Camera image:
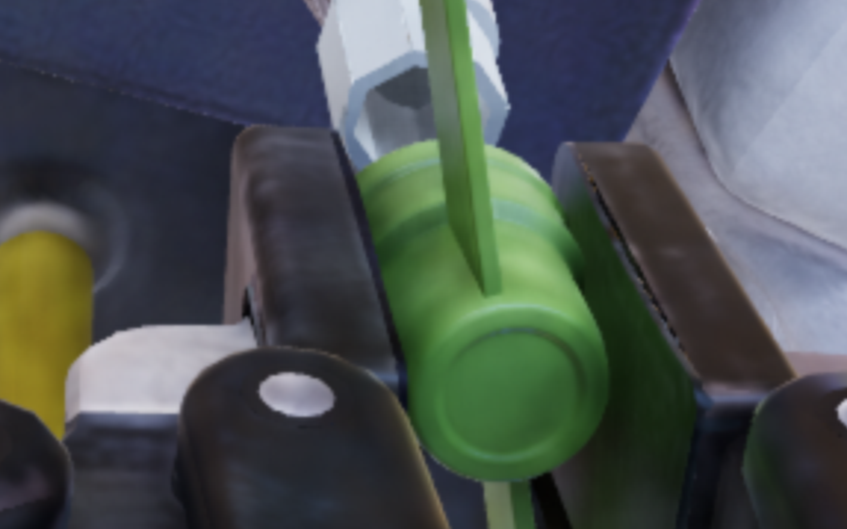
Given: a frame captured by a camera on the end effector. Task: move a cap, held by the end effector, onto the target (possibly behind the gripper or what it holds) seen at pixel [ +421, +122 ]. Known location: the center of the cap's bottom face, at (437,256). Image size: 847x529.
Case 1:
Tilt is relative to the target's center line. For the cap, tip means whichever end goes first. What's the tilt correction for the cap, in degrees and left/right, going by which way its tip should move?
7.7° right

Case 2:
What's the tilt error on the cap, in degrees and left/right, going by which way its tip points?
7.7° left

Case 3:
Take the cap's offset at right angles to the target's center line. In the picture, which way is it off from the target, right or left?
left

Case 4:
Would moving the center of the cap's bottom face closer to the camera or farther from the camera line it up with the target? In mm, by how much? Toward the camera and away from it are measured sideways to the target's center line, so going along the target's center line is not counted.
closer, 4.6 mm

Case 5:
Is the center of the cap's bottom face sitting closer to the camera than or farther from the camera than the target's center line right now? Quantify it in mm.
farther, 4.6 mm

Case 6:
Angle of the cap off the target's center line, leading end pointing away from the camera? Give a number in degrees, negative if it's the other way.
10.0

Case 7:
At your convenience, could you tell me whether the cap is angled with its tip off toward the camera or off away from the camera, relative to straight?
Away

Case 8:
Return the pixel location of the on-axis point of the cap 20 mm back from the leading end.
(514,398)

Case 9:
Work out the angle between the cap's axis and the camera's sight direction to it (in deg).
29.7°

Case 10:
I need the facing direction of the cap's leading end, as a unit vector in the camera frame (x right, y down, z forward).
[-0.09, -0.35, 0.93]

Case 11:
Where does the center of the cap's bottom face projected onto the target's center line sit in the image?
(440,201)

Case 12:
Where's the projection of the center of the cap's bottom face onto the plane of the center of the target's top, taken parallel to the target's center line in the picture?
(418,175)

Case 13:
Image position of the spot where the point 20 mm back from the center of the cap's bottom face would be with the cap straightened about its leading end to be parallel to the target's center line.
(483,452)
